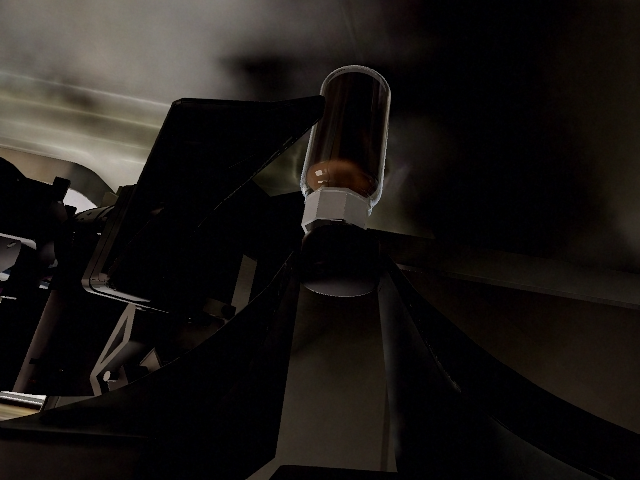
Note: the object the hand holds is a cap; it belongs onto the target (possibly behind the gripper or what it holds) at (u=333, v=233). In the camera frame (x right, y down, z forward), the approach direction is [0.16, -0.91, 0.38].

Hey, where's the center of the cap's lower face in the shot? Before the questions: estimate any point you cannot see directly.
[340, 245]
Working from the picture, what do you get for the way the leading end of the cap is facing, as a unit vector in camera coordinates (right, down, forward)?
[0.10, -0.86, 0.51]
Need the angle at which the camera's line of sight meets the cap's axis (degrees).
60 degrees
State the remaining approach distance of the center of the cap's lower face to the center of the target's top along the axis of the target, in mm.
4.5 mm
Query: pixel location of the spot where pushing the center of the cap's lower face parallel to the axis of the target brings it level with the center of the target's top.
[342, 236]
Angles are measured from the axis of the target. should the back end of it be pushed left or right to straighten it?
left
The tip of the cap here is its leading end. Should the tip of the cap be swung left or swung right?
It should be swung right.
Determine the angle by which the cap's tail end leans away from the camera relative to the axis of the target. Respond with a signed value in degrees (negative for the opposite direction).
-8
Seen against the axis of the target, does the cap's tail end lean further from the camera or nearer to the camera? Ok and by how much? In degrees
Nearer, 8 degrees
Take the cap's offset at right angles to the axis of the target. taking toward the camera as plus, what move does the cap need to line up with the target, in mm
+2.7 mm
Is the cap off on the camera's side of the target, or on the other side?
the other side
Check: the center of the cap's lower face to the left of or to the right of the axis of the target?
Right
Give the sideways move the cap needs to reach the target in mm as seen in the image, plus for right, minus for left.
-4.1 mm
